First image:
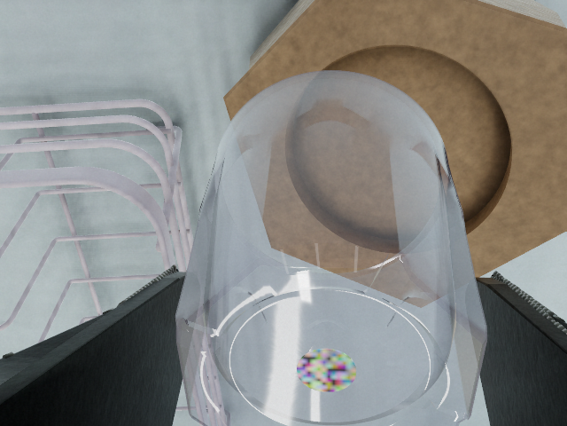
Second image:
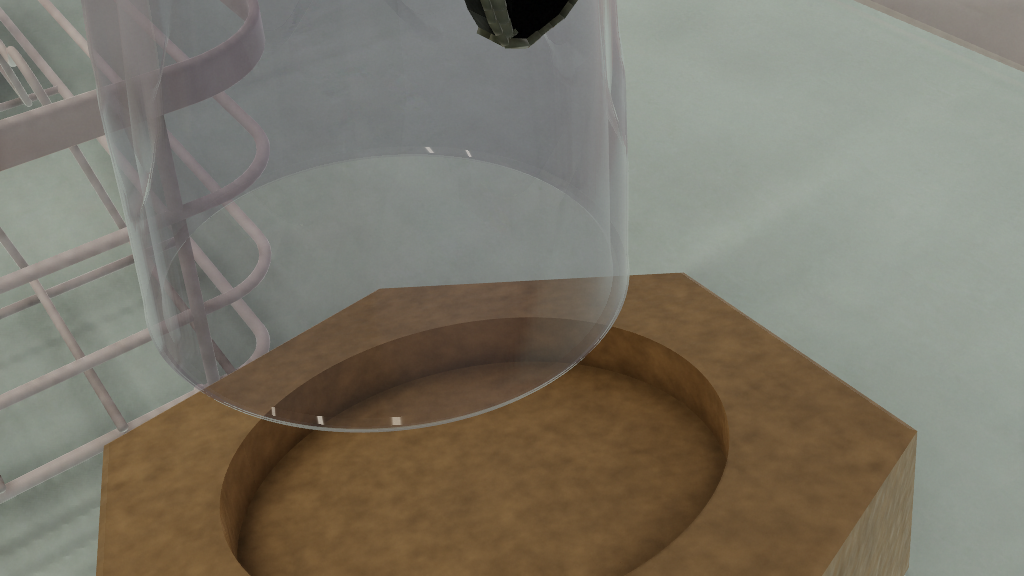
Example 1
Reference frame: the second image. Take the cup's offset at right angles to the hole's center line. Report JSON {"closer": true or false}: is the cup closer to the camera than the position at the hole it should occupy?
{"closer": false}
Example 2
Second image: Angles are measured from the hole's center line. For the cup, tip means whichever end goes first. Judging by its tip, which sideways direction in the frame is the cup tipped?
Left
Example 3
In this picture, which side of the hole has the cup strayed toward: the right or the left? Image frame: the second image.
It has strayed toward the left.
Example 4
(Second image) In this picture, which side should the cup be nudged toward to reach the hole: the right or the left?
It should be nudged toward the right.
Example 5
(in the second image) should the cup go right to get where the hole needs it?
yes
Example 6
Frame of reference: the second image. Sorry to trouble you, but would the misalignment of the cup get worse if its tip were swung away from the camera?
Yes
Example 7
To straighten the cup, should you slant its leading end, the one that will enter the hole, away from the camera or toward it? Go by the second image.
toward
